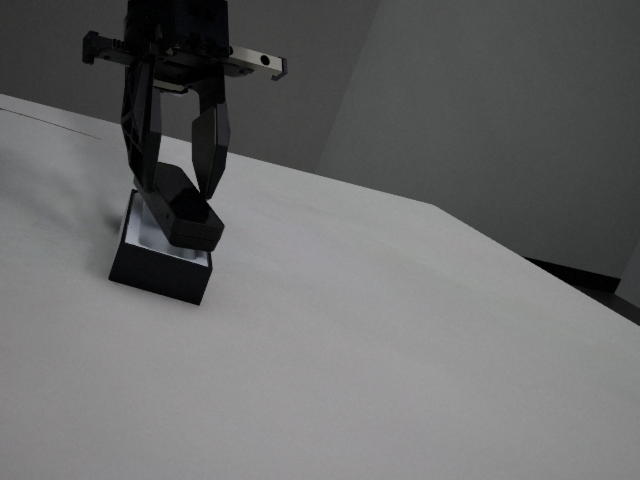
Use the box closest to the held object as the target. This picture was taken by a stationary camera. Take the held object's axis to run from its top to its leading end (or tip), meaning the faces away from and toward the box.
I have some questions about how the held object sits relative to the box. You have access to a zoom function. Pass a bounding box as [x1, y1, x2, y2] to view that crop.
[110, 180, 240, 310]
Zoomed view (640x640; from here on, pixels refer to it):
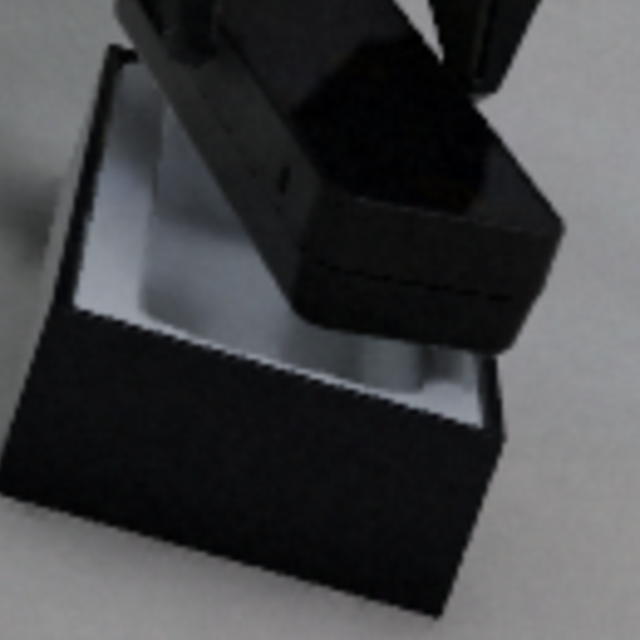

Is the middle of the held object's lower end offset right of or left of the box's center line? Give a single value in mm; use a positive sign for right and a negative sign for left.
-0.5

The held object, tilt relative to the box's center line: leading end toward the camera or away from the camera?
away

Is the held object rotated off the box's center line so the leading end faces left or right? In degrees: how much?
0.8° right

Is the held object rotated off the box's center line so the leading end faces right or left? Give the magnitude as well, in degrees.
0.8° right

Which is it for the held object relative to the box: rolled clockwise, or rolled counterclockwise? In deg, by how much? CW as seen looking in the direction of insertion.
17.6° counterclockwise

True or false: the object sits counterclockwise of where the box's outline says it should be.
True.

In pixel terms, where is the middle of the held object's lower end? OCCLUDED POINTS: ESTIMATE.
(298, 177)

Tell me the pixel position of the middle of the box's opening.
(288, 221)

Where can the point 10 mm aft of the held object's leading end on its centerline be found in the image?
(325, 95)

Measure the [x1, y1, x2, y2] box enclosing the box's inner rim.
[124, 82, 441, 390]

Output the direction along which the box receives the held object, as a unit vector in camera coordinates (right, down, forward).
[-0.35, 0.91, 0.23]

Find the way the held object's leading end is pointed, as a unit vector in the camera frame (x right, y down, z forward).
[-0.35, 0.89, 0.30]

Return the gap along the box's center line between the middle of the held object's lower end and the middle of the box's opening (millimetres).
5.2

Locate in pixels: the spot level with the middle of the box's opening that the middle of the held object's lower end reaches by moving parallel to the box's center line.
(284, 220)

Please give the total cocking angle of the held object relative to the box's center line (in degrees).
4.0
